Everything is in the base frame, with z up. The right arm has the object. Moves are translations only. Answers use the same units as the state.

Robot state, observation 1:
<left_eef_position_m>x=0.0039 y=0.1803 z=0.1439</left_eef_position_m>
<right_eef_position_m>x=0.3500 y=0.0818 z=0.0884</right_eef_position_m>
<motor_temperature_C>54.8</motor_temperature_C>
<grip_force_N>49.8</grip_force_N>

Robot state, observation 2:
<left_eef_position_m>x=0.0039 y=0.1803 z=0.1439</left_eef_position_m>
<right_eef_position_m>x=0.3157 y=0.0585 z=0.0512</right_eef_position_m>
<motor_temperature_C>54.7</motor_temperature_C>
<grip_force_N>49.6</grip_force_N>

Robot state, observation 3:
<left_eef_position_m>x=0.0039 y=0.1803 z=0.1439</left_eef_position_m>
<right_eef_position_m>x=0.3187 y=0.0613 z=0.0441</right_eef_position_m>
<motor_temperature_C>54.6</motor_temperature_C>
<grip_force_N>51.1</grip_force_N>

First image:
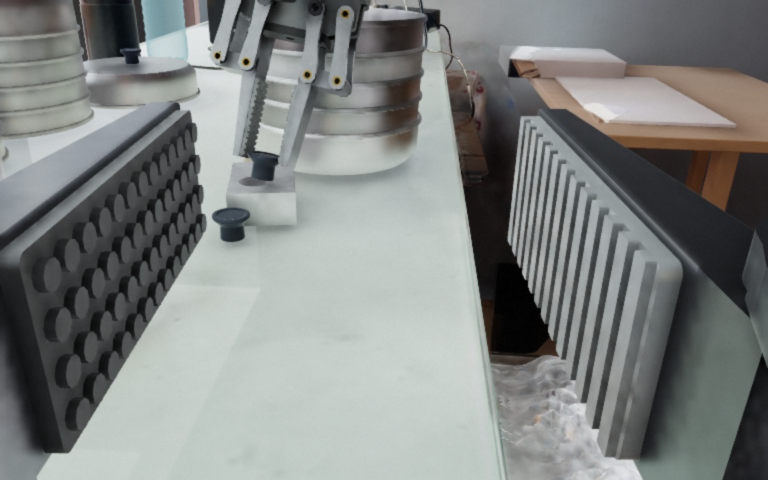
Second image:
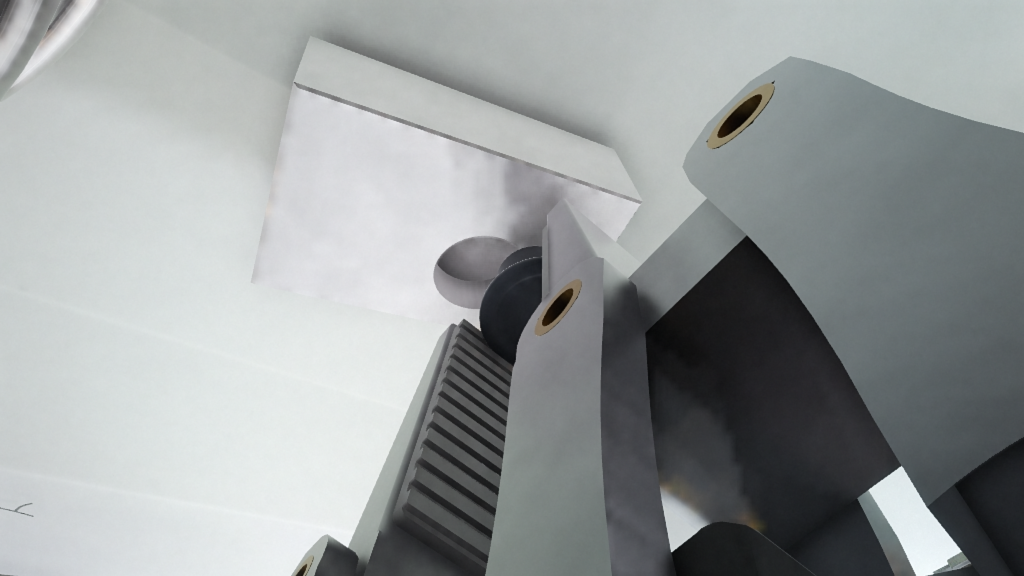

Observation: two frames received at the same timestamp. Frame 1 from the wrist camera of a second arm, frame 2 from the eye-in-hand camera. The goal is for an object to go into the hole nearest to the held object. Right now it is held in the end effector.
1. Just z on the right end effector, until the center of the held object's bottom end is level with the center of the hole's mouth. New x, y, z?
x=0.3187 y=0.0613 z=0.0387
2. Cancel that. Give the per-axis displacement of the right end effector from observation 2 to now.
x=0.0030 y=0.0028 z=-0.0071
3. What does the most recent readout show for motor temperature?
54.6 C
